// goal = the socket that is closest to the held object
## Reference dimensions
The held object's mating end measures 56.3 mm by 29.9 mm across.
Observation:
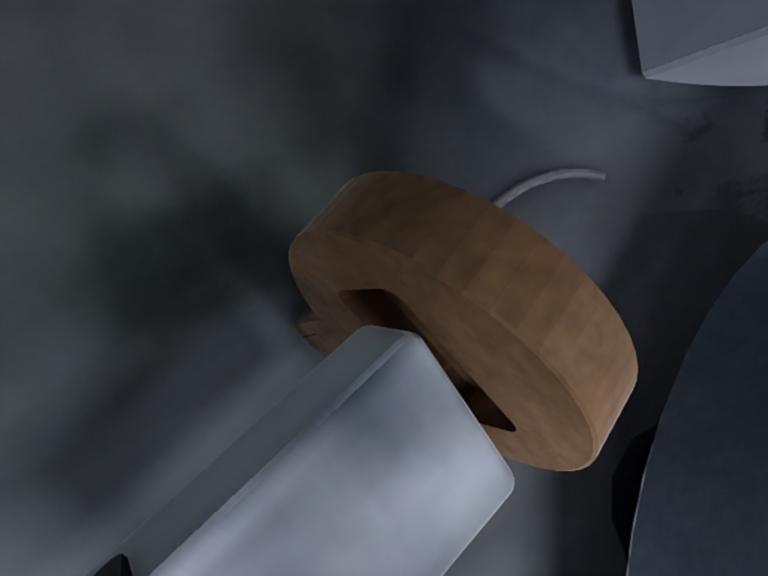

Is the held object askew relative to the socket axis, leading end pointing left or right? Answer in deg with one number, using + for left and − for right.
-9
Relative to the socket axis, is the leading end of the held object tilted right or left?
Right
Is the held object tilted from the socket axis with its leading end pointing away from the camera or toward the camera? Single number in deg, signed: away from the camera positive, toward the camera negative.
1
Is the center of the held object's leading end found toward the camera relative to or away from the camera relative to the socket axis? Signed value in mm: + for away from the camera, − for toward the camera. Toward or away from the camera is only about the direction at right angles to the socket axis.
0.4
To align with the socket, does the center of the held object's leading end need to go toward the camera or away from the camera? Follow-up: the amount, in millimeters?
Toward, 0.4 mm
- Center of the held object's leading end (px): (444, 398)
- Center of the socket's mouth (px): (426, 361)
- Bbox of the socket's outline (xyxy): [331, 288, 524, 435]
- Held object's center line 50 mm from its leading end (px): (308, 540)
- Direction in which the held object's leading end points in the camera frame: [0.70, -0.62, 0.36]
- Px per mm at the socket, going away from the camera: 1.1
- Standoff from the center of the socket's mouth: 5.4 mm
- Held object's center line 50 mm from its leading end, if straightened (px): (331, 562)
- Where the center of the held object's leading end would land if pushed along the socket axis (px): (454, 382)
